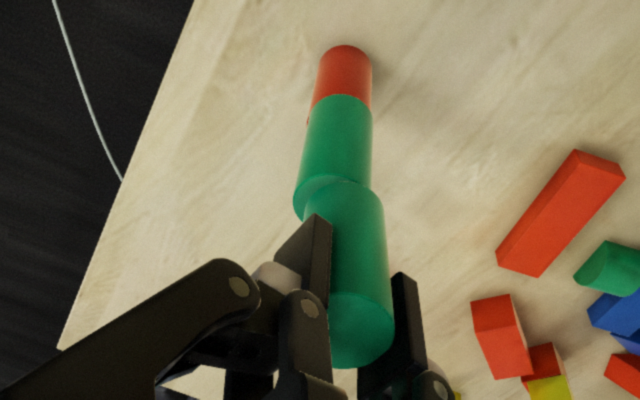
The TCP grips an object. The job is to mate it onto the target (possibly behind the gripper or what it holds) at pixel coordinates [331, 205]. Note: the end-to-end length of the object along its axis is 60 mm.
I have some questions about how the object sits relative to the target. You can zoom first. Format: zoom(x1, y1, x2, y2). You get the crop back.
zoom(190, 80, 510, 400)
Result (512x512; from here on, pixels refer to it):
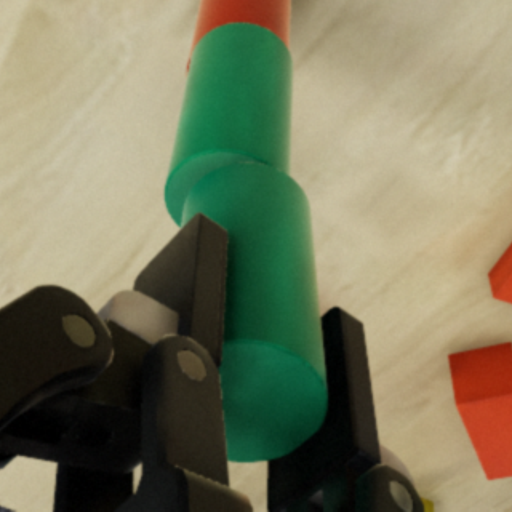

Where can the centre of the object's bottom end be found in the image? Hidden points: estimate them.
(246, 216)

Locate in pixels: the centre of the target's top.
(226, 201)

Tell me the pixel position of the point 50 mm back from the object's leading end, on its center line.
(243, 367)

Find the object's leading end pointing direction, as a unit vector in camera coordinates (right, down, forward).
[0.05, -0.53, 0.85]

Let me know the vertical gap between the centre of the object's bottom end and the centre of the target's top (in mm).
3.9 mm

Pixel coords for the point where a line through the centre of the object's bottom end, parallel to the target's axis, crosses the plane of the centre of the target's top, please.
(247, 205)

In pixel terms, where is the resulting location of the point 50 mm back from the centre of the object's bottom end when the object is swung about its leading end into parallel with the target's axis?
(232, 391)

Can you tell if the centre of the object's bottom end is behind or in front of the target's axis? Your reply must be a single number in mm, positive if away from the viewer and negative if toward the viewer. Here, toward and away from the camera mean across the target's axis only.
+0.7

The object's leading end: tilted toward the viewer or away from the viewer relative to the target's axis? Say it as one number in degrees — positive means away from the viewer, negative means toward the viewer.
+8

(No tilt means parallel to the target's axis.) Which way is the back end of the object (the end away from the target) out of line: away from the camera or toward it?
Toward it

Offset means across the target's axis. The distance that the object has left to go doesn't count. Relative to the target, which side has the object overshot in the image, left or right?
Right

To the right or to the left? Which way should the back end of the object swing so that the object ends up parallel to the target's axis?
left

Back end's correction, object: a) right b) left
b
